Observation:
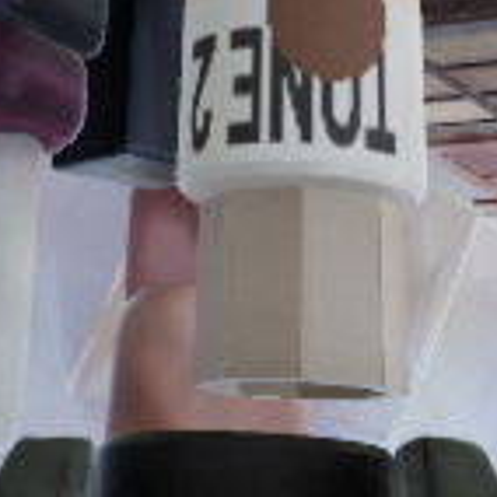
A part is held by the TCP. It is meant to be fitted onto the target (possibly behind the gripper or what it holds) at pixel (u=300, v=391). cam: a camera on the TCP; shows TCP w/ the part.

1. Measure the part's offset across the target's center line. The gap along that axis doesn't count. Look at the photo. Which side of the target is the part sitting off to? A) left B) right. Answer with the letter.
A
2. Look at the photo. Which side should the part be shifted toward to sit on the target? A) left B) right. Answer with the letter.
B
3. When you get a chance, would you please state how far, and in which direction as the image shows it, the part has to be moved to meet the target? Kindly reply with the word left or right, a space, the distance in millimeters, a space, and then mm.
right 3.5 mm
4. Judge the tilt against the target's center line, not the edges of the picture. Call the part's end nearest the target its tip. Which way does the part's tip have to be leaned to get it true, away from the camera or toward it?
Toward
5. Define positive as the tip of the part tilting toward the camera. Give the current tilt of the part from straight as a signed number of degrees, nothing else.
-2
